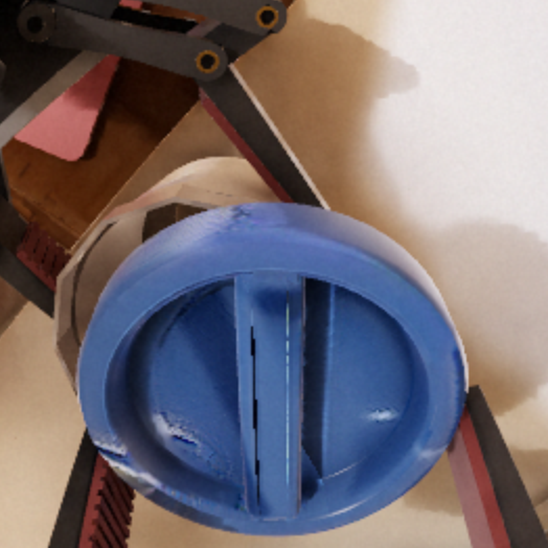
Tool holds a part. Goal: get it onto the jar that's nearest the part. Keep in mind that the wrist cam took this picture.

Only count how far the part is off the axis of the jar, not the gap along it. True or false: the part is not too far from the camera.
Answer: True

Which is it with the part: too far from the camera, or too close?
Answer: Too close to the camera, 5 mm.

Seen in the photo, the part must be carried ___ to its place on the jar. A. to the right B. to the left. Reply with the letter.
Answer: B

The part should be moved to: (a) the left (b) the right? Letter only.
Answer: a

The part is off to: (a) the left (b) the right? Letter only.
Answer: b

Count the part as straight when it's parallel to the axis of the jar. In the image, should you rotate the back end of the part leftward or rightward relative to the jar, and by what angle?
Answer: Leftward, 3°

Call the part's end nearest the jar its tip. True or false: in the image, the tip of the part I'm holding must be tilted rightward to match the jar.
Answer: True

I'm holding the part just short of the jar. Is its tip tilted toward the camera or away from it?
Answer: Toward the camera.

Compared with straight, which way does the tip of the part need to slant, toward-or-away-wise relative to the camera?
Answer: Away from the camera
